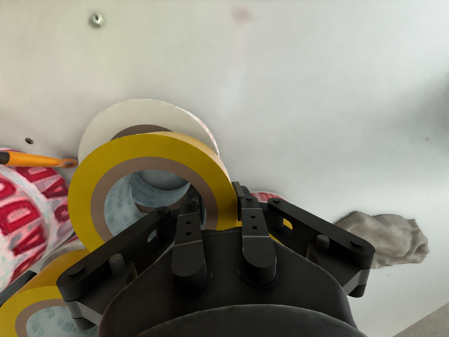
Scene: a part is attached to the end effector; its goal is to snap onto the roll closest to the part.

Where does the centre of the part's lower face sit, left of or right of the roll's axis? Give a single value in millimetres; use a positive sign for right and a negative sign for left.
16.4
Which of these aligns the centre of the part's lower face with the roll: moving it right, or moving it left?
Left
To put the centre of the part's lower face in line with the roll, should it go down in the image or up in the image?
Up
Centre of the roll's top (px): (152, 173)
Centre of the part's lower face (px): (170, 193)
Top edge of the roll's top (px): (141, 97)
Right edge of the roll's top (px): (221, 171)
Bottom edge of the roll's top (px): (160, 231)
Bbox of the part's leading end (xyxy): [105, 131, 230, 244]
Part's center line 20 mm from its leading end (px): (165, 203)
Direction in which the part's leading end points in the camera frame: [-0.08, -0.27, 0.96]
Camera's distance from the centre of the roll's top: 17.3 cm
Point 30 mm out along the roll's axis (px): (138, 184)
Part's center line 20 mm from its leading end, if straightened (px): (164, 203)
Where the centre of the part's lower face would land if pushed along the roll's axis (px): (171, 193)
